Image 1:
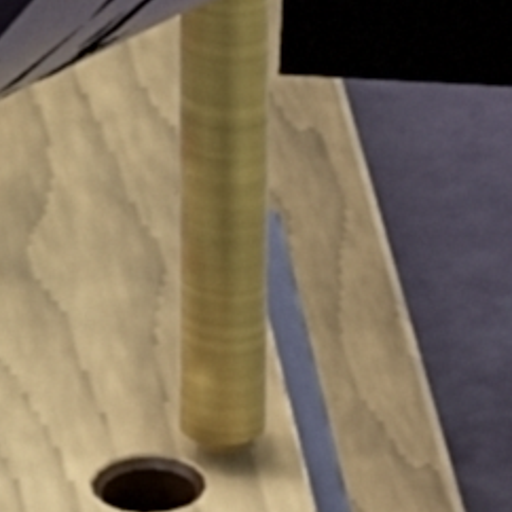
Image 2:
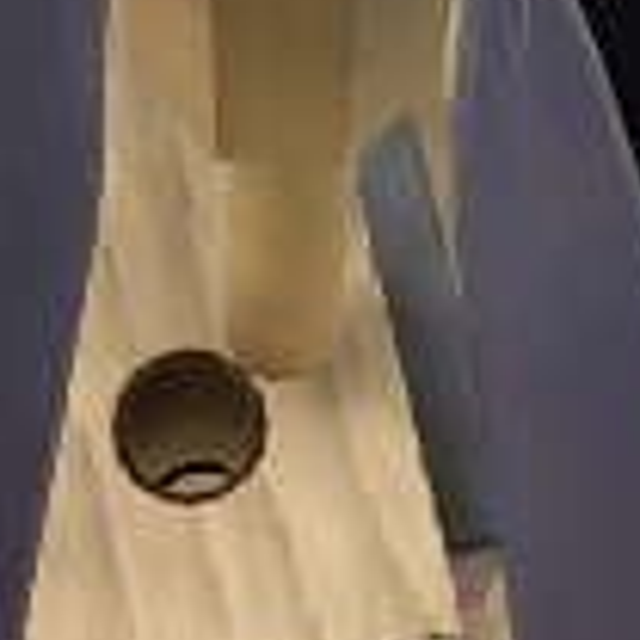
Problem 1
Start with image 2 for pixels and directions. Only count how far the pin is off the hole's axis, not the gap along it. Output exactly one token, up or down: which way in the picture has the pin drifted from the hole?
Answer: up

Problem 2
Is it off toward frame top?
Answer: Yes

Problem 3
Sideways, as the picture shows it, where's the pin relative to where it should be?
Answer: Too far right

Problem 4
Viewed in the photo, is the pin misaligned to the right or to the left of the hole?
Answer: Right

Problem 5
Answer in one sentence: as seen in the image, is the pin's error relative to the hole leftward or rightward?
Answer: Its error is rightward.

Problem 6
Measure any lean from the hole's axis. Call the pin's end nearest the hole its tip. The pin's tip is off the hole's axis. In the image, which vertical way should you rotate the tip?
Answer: Up

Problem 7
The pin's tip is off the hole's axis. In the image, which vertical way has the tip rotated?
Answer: Down

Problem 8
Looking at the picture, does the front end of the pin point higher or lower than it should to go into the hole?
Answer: lower
